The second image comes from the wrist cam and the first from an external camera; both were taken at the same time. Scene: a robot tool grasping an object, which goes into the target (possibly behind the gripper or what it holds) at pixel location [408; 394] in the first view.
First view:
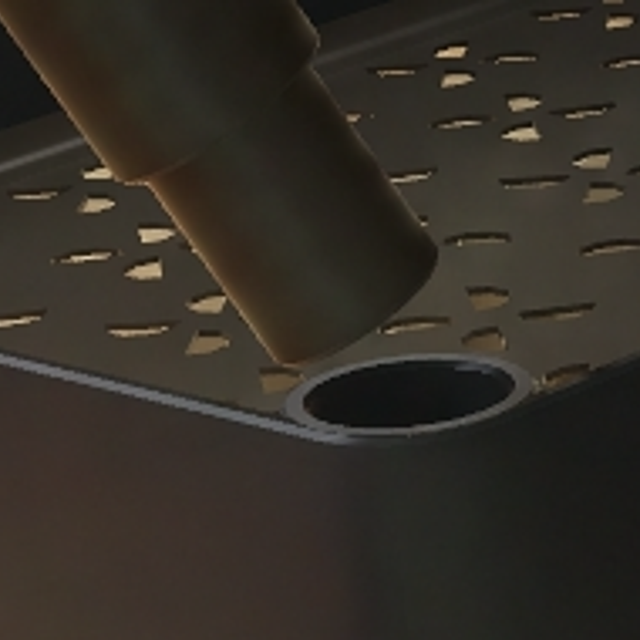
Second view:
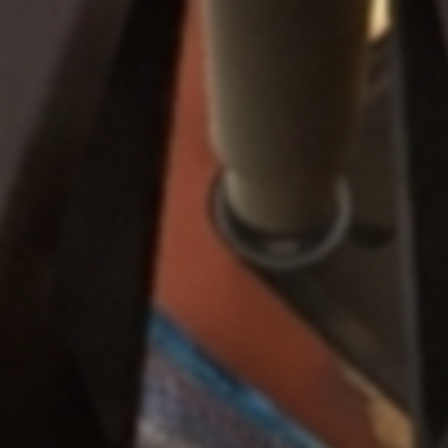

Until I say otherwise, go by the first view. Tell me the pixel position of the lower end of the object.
(360, 310)
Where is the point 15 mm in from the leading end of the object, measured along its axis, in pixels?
(237, 135)
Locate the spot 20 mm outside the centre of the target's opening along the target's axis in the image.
(383, 113)
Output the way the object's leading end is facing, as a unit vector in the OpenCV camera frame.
[0.59, 0.76, 0.27]
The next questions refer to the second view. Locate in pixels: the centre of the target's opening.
(281, 205)
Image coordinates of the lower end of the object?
(284, 189)
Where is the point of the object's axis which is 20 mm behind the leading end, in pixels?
(285, 119)
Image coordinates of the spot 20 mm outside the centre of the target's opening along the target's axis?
(282, 219)
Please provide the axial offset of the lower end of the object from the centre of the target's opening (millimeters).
6.3
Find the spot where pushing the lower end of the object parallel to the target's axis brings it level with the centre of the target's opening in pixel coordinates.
(284, 186)
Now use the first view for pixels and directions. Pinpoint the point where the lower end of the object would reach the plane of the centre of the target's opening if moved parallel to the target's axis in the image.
(368, 396)
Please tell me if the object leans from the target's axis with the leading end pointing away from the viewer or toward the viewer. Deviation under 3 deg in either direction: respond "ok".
ok
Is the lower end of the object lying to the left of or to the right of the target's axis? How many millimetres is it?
2.7 mm left
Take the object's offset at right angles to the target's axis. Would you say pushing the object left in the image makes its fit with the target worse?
Yes
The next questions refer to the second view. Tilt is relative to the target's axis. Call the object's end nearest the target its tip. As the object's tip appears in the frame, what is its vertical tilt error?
Tip tilted down
